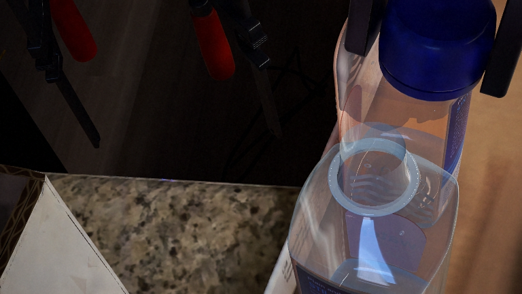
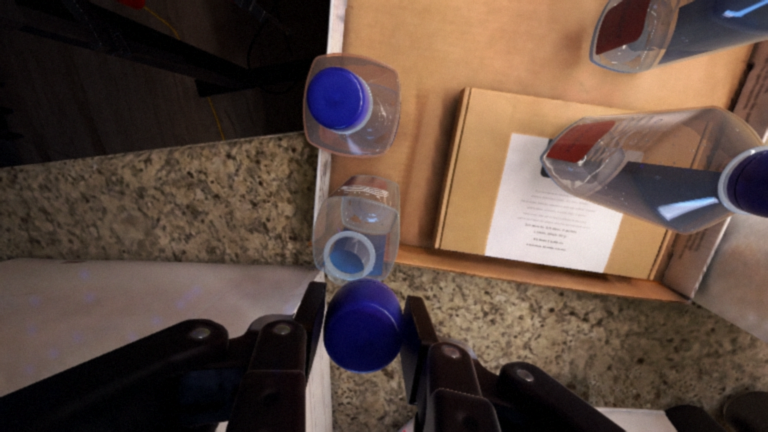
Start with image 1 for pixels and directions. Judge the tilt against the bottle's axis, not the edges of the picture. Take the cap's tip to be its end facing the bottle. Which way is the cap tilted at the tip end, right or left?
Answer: Left
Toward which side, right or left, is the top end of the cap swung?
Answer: right
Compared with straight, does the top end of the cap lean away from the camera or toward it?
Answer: away
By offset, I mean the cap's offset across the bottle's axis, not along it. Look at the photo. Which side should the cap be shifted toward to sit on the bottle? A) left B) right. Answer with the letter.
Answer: A
